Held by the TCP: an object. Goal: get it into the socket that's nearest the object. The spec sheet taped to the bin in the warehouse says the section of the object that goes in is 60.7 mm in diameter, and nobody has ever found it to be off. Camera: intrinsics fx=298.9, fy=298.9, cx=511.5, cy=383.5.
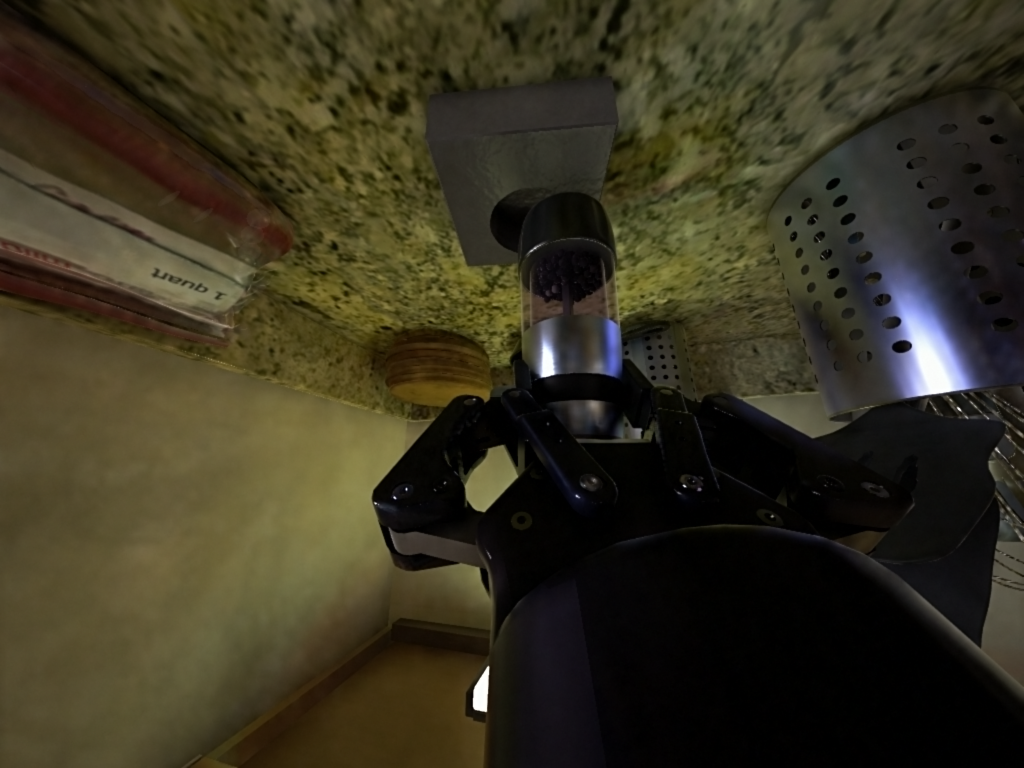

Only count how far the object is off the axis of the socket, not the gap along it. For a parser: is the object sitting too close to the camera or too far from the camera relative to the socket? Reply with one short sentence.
It is too close to the camera.
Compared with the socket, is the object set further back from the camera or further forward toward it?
Further forward
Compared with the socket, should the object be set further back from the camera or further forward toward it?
Further back
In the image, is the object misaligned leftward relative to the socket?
No
